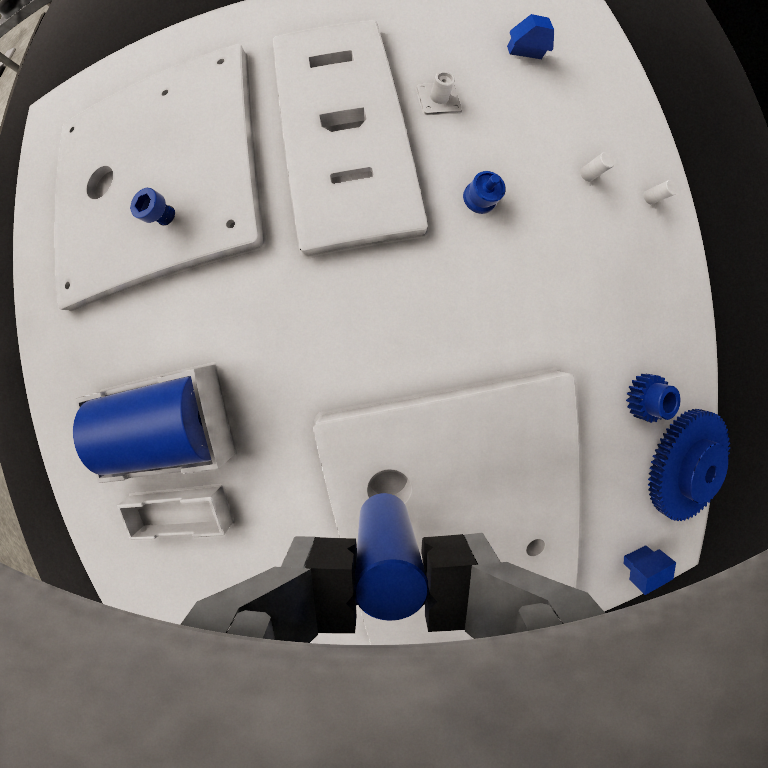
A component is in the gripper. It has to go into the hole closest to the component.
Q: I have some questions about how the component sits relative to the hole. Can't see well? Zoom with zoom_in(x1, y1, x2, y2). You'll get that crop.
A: zoom_in(260, 450, 540, 730)
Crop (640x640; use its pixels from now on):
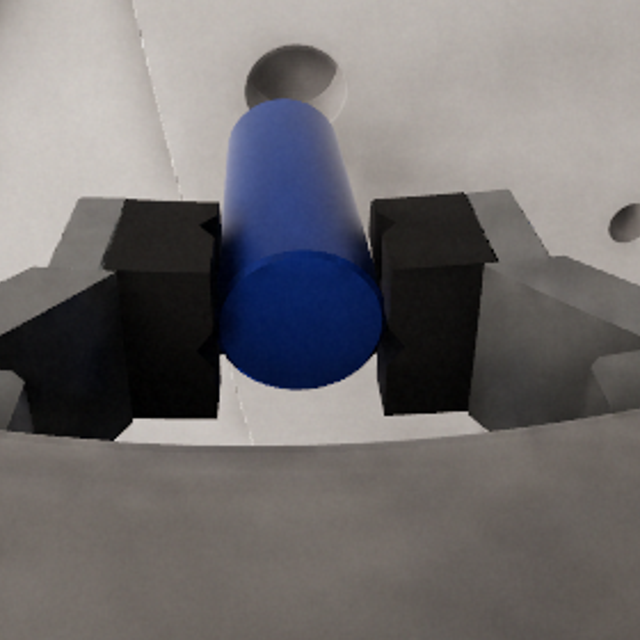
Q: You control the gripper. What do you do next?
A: Tilt the component's back end 7 degrees away from the viewer, pivoting on its leading end. Shift the component 2.9 mm to the right. Then slide it straight in.
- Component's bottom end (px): (283,150)
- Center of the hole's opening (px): (295,91)
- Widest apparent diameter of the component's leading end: 111 px
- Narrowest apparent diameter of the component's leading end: 101 px
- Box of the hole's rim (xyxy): [245, 45, 345, 135]
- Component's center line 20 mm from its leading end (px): (288,204)
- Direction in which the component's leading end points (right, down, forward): [-0.03, -0.01, 1.00]
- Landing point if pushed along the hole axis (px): (278,93)
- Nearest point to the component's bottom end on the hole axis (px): (303,147)
